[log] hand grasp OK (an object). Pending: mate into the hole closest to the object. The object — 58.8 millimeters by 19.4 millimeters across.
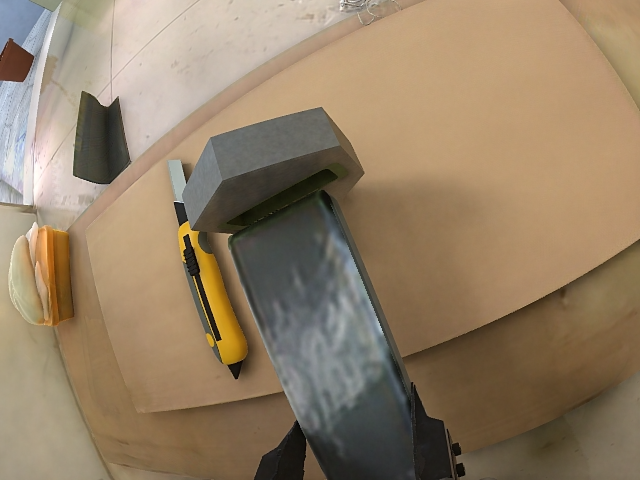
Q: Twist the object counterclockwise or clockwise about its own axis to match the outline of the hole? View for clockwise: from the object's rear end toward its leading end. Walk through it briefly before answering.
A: Across its leading end, its midline runs from [234, 237] to [327, 190]
Matched to the hole, that would run from [235, 237] to [327, 190]
So it's rolled about 2° clockwise
Answer: Counterclockwise
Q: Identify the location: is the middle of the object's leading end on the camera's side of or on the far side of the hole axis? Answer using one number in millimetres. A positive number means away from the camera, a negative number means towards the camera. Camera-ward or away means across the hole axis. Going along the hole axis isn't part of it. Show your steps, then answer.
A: Leading end at [278, 215], hole at [281, 200]
Gap along the axis ≈ 5.6 mm
Pushed straight in, it lands at [274, 205]
Its miss has a component of 2.5 px away from the camera
Scale that way ≈ 0.63 px/mm
Offset = 2.5 / 0.63 = 4.0 mm
Answer: 4.0
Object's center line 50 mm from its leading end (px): [314, 308]
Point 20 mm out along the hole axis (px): [295, 237]
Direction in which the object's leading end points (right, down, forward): [-0.37, -0.92, 0.16]
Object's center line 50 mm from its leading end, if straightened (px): [314, 309]
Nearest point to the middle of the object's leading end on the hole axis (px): [284, 210]
